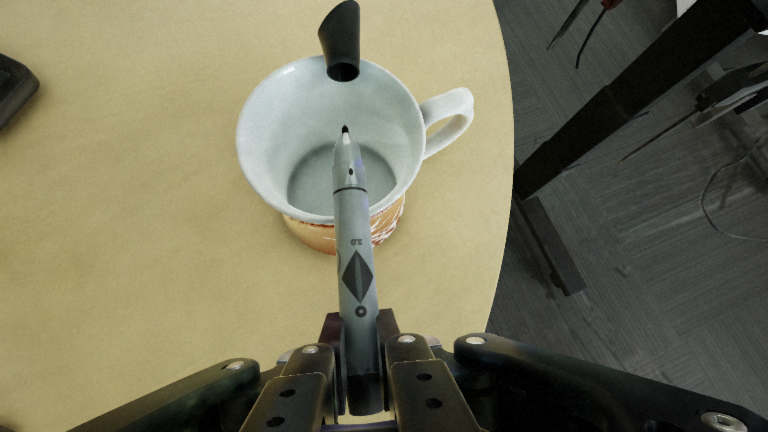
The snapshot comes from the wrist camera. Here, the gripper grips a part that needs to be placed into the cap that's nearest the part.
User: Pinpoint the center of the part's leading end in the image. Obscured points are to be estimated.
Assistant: (344, 123)
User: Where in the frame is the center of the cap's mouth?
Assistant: (343, 72)
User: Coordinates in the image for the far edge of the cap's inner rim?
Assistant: (343, 81)
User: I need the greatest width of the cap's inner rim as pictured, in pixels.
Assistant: 29
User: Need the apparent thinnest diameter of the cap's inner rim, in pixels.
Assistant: 19
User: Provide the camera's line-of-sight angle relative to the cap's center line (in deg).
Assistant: 52
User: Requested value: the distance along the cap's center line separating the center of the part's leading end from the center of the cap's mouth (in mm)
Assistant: 26
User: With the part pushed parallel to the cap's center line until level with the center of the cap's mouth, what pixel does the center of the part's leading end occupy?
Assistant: (343, 75)
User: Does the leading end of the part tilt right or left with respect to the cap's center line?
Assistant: left
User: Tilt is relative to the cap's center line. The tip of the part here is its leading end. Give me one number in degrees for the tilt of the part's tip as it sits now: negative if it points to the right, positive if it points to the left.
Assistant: +3°
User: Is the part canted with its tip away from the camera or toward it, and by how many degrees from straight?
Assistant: Tip away from the camera, 5°
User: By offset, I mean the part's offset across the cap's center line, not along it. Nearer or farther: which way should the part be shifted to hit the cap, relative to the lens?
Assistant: Nearer
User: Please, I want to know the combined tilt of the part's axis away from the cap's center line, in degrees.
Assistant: 6
